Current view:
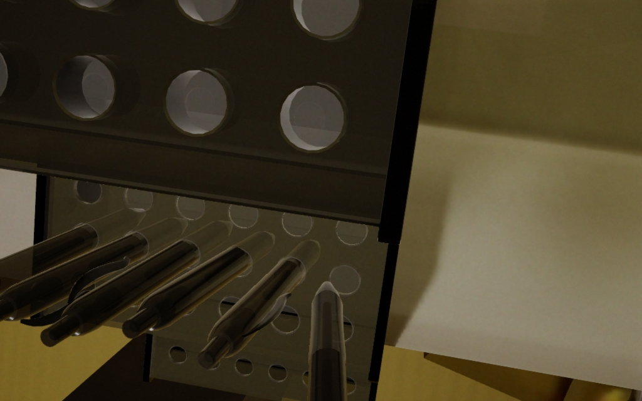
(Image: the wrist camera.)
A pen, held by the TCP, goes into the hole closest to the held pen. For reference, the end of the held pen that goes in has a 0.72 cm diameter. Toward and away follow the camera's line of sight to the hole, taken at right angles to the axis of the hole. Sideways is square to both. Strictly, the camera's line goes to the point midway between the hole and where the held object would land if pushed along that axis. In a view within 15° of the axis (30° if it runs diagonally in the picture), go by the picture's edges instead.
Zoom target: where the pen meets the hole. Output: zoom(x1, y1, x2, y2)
zoom(260, 250, 360, 350)
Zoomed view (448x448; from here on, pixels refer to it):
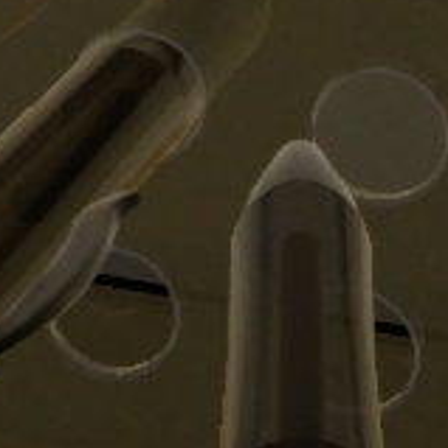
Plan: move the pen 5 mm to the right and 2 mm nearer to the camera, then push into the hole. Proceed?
No. Tilt the pen's tail end 10 deg to the left and 5 deg nearer to the camera, pivoting on its leading end. Then make that move, and slide it straight in.
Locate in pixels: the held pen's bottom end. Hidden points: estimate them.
(300, 156)
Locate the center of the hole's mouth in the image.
(379, 137)
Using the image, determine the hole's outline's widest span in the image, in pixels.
133
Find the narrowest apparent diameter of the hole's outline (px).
126
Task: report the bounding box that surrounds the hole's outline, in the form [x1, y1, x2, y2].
[312, 73, 444, 200]
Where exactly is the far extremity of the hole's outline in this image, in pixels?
(353, 195)
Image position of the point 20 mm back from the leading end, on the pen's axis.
(300, 266)
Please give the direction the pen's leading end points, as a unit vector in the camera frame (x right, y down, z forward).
[0.01, -0.30, 0.95]
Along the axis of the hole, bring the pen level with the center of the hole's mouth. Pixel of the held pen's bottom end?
(310, 135)
